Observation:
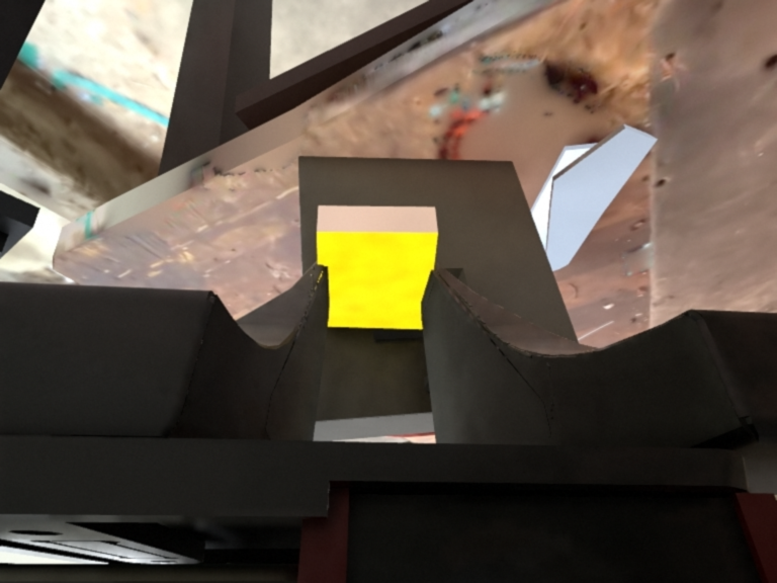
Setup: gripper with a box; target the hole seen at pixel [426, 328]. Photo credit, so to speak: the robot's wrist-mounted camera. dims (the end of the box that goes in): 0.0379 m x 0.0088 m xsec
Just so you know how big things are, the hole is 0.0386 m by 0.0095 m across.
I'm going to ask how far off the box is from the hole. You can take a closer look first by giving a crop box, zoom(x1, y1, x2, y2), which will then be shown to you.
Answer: zoom(190, 173, 600, 583)
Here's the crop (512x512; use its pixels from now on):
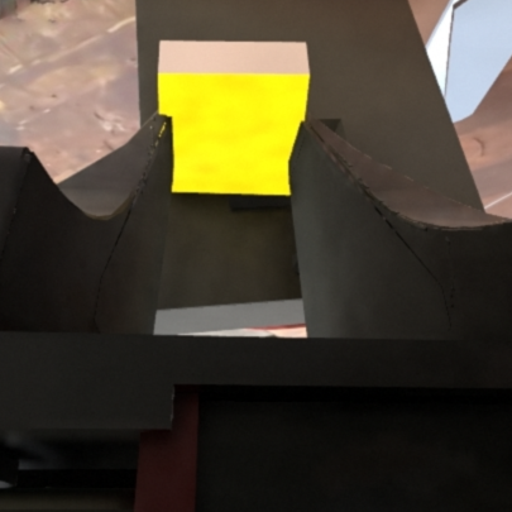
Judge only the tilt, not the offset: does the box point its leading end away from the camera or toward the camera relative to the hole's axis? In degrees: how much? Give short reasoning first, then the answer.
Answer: Leading end at x=228, y=179
50 mm back along its center line: x=252, y=64
If it were straight, that would be at x=256, y=64
The difference has a component of 1.4 px toward the camera
At about 3.57 px/mm, that's 1.4 / 3.57 = 0.4 mm
Its back end leans asin(0.4 / 50) = 0° that way
Answer: 0 deg
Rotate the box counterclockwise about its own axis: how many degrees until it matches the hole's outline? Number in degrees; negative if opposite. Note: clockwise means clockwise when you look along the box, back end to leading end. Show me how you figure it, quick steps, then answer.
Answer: Across its leading end, its midline runs from x=161, y=177 to x=294, y=181
Matched to the hole, that would run from x=161, y=182 to x=293, y=176
So it's rolled about 5° clockwise
Answer: +5
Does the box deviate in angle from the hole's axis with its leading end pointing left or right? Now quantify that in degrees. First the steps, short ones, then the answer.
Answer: Leading end at x=228, y=179
50 mm back along its center line: x=252, y=64
If it were straight, that would be at x=256, y=64
The difference has a component of 3.6 px left
At about 4.68 px/mm, that's 3.6 / 4.68 = 0.8 mm
Its back end leans asin(0.8 / 50) = 1° that way, so its leading end points right
Answer: right, 1 deg
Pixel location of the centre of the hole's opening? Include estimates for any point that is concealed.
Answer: x=295, y=193
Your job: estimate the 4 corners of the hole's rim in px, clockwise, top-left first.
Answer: x=226, y=181, x=355, y=176, x=362, y=205, x=229, y=212
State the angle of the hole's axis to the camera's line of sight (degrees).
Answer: 31 deg
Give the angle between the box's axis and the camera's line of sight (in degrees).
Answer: 30 deg
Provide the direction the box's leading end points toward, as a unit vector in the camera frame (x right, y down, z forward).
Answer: [-0.13, 0.53, 0.84]
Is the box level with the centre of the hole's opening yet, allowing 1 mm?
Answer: yes
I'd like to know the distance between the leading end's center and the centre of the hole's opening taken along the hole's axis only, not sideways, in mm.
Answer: 0.6 mm
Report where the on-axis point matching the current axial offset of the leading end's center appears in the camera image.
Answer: x=295, y=192
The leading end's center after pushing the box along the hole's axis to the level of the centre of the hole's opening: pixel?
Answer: x=228, y=180
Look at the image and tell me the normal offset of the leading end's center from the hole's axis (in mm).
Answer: 19.3 mm
